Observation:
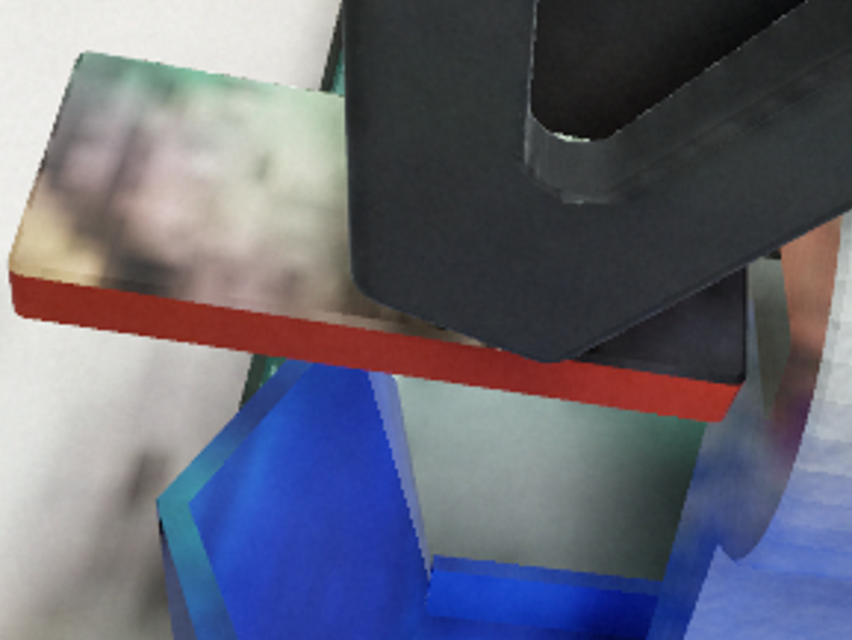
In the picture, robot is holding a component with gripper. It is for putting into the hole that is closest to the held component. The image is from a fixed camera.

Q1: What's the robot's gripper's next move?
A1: Roll the component 18° counterclockwise, as seen from its rear end. Then slide it straight in.
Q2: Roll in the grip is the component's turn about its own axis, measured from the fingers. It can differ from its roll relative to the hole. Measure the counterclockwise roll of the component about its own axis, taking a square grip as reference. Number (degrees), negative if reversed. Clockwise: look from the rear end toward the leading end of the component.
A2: -16
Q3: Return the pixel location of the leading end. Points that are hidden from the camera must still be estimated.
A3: (738, 292)
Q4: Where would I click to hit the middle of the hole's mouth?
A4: (768, 294)
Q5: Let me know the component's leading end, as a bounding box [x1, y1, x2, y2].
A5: [725, 164, 750, 428]
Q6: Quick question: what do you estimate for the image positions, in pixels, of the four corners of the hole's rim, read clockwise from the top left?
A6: (770, 176), (792, 345), (765, 425), (747, 251)
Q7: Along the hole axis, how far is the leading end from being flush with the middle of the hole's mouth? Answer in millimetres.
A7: 2.2 mm
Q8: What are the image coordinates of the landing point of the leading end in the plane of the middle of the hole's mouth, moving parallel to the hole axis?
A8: (767, 297)
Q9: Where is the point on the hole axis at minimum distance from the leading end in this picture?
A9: (738, 289)
